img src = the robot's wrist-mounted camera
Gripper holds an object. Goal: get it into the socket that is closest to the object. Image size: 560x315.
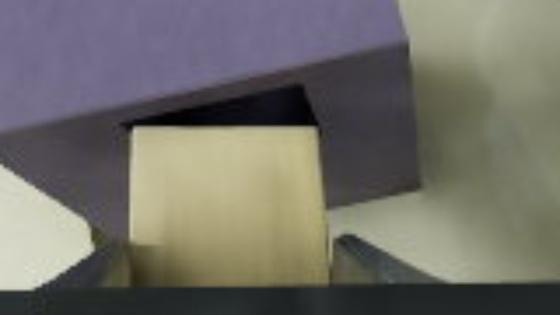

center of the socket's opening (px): [227, 128]
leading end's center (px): [223, 159]
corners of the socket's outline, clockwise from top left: [119, 123], [301, 82], [322, 134], [164, 168]
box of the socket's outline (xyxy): [119, 82, 322, 168]
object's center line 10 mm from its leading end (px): [224, 225]
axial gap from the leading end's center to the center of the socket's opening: 0.0050 m
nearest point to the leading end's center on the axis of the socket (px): [232, 160]
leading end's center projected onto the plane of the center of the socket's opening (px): [218, 127]
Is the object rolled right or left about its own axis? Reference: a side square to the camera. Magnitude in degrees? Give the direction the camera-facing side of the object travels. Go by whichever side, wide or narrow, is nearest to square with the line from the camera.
right, 1.8°
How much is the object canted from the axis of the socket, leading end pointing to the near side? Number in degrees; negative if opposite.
-4.1
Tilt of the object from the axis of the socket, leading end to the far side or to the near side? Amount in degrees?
far side, 4.1°
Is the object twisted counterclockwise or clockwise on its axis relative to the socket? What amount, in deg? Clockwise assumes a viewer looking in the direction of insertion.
clockwise, 12.2°
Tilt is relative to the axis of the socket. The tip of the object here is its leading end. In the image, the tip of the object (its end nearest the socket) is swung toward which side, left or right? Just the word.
right
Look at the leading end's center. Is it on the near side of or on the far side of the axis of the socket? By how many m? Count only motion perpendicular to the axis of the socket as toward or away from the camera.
near side, 0.0018 m
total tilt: 9.0°
